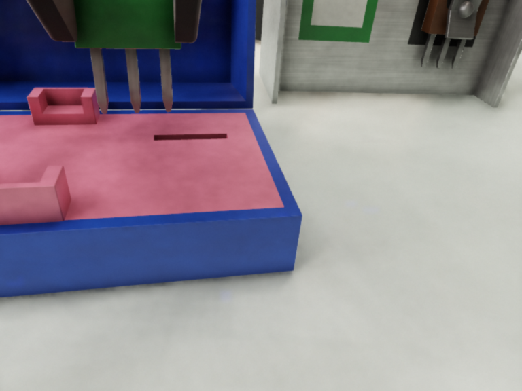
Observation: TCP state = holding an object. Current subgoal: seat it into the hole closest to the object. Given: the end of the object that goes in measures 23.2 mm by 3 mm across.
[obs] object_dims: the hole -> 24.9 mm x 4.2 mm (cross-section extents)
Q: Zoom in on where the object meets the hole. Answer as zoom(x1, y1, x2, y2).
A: zoom(10, 0, 290, 280)
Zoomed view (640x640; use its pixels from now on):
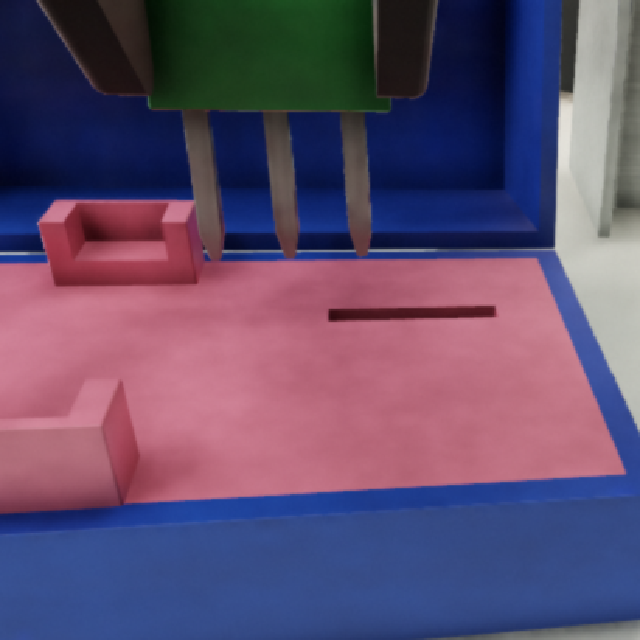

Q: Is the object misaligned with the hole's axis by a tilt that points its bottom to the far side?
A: No

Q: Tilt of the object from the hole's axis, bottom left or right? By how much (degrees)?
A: 0 degrees

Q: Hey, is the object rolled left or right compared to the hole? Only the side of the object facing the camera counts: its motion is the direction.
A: Right
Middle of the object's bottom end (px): (290, 258)
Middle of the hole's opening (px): (414, 313)
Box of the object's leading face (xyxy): [208, 254, 368, 261]
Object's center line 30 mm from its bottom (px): (267, 26)
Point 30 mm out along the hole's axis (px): (408, 105)
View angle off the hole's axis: 64 degrees
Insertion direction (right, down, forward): [-0.07, 0.83, 0.56]
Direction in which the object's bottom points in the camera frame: [-0.02, 0.91, 0.40]
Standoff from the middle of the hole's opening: 8.0 mm
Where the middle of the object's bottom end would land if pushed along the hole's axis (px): (295, 309)
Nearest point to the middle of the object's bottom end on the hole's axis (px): (412, 262)
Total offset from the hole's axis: 17.3 mm
